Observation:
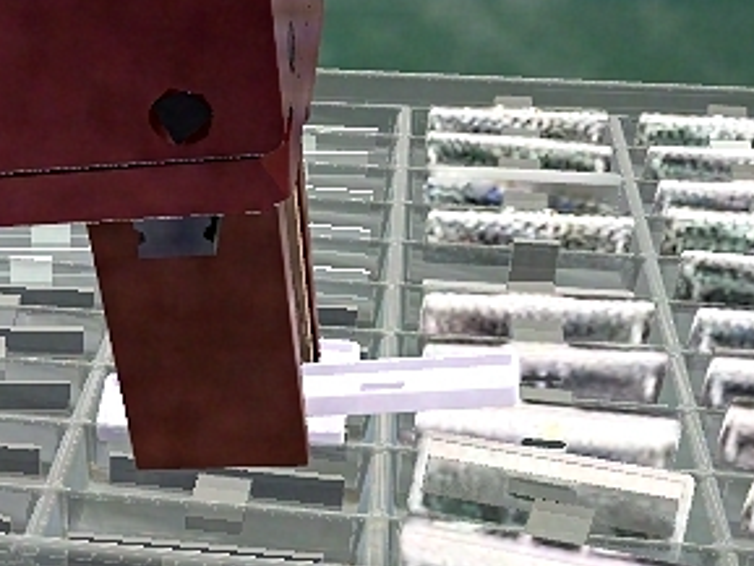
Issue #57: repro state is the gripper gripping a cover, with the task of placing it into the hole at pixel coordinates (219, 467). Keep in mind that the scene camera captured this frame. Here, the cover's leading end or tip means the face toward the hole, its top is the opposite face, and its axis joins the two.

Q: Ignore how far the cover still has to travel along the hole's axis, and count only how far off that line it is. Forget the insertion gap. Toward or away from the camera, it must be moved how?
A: Toward the camera
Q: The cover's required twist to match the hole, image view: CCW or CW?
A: CCW
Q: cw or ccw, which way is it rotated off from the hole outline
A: cw
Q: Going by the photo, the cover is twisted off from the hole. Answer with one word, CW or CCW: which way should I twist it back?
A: CCW
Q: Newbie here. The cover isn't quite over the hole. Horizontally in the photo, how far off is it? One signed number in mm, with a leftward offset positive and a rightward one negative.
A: -21.2 mm
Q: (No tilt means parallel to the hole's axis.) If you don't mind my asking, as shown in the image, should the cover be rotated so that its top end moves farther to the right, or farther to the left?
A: Its top end should move 9° farther to the right.
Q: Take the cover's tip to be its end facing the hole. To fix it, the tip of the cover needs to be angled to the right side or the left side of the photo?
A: It needs to be angled to the left side.
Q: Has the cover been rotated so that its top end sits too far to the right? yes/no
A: no
